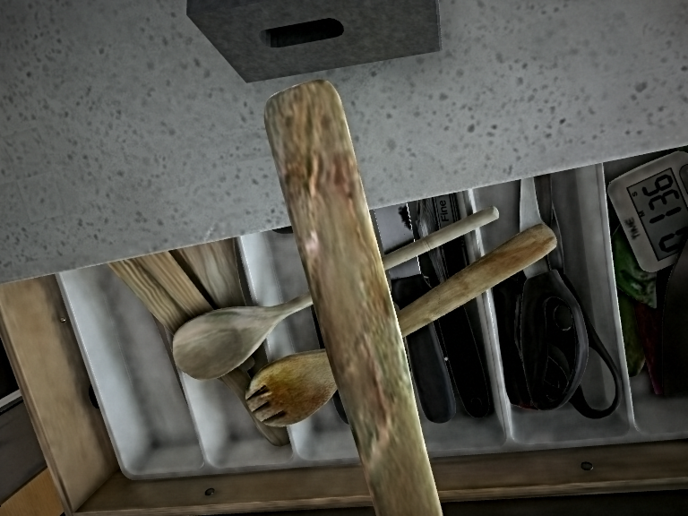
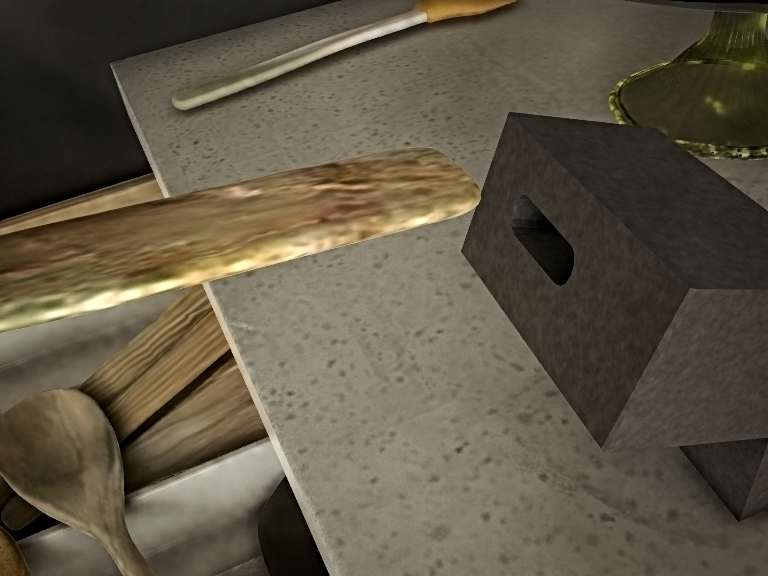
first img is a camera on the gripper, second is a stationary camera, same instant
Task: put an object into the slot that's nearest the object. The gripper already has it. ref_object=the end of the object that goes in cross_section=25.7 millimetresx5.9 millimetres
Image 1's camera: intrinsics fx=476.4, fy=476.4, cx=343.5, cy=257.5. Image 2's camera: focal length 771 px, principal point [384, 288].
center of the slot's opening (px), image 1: [301, 33]
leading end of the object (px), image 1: [295, 85]
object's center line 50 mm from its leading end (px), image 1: [337, 239]
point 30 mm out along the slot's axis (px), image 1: [302, 111]
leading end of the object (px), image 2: [461, 173]
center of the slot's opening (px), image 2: [540, 239]
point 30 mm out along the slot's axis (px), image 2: [436, 235]
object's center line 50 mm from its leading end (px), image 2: [251, 225]
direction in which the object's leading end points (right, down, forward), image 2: [0.87, -0.27, 0.42]
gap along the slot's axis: 31 mm
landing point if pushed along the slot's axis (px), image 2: [575, 181]

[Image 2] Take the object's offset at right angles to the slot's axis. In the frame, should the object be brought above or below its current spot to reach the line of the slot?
Below

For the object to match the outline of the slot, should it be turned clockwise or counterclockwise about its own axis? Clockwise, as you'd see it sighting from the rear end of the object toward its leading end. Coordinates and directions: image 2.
counterclockwise

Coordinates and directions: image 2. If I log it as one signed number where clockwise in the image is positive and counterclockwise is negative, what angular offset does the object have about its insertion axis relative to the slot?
1.9°

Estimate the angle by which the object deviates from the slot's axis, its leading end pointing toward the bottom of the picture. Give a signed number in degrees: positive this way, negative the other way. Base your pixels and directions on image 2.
-15.5

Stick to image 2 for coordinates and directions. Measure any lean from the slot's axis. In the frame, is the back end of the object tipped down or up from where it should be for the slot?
down

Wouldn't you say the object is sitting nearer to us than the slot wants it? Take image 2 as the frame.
Yes

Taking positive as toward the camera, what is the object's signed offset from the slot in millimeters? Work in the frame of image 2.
+12 mm

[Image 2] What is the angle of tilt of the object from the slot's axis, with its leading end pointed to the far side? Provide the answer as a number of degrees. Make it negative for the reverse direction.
4.4

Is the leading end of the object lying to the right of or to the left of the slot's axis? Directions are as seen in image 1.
left

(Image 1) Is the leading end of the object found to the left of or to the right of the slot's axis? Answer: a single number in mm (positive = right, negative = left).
-2
